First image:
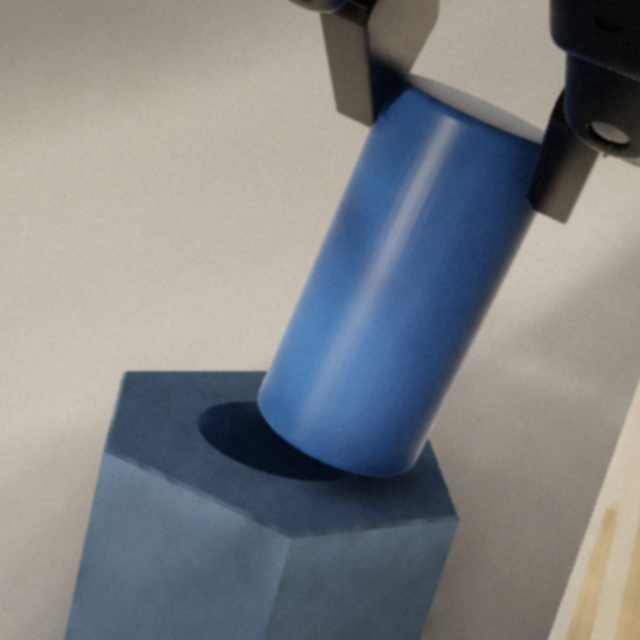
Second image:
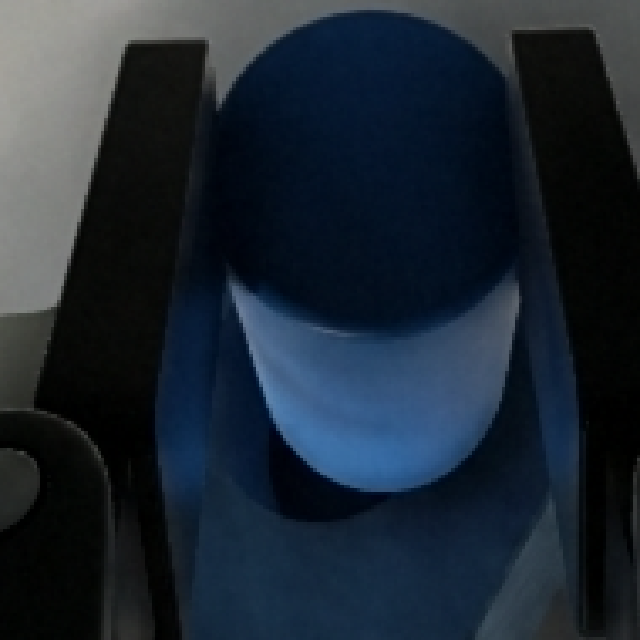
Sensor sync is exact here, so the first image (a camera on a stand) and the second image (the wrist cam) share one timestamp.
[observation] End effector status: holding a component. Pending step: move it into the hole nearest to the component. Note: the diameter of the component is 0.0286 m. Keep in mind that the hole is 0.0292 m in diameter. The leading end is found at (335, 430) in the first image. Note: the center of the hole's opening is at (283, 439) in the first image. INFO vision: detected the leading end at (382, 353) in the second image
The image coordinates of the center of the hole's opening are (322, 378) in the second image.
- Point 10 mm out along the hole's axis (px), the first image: (297, 385)
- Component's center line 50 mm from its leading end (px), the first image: (460, 155)
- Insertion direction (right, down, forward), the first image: [-0.26, 0.91, 0.32]
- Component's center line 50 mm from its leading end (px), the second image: (372, 191)
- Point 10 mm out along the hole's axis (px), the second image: (305, 355)
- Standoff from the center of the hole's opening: 4.2 mm
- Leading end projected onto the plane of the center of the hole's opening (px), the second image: (388, 363)
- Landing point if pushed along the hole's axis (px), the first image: (329, 453)
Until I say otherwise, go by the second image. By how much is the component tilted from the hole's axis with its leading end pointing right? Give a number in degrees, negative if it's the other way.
-8.3
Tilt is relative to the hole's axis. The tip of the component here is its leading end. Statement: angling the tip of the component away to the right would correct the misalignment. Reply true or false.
true
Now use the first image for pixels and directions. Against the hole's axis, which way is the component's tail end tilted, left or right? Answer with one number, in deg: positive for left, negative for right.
-8.1
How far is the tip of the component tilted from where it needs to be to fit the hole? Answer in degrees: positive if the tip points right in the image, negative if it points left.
-8.1°
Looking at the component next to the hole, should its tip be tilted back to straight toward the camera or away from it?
Its tip should be tilted back toward the camera.
